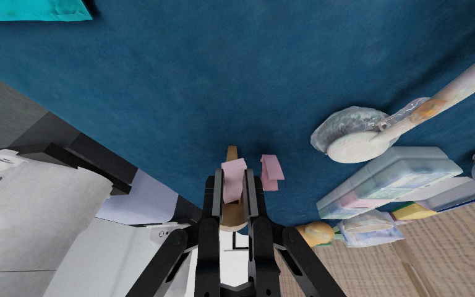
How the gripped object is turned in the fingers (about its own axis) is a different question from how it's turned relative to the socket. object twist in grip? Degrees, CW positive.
-16.8°

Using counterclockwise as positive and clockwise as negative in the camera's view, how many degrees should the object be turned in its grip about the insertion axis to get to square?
-16.8°

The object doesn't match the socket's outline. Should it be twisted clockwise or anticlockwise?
clockwise

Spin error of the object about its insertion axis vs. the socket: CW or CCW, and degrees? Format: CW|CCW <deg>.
CCW 18.8
